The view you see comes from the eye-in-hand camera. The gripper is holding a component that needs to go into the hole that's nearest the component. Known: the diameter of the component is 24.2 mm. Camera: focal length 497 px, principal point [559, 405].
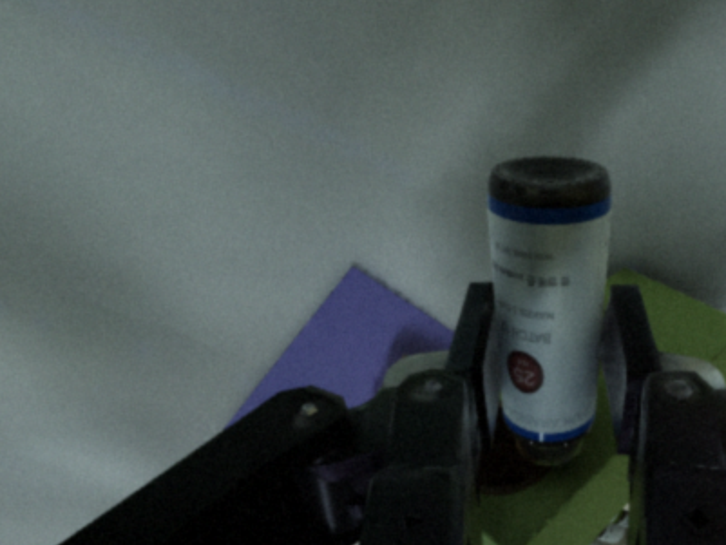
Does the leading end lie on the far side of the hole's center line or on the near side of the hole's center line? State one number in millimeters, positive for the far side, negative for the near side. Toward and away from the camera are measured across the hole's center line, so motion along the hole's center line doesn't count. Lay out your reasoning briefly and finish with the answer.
Leading end at [549, 441], hole at [499, 444]
Gap along the axis ≈ 4.7 mm
Pushed straight in, it lands at [549, 452]
Its miss has a component of 12.6 px to the near side
Scale that way ≈ 2.79 px/mm
Offset = 12.6 / 2.79 = 4.5 mm
=> -4.5

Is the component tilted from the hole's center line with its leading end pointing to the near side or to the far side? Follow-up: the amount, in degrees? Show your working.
If it were straight, the component would be seen about 38° from end-on
It's seen about 47° from end-on
Its tail end leans 47 - 38 = 9° to the far side, so its leading end points to the near side
=> 9 degrees to the near side

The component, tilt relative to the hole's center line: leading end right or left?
Left

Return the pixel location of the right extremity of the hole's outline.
[549, 439]

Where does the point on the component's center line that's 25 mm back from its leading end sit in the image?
[549, 367]

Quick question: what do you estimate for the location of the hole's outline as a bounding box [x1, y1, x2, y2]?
[449, 407, 549, 486]

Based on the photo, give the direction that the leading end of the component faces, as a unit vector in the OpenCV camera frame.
[-0.01, 0.78, 0.63]
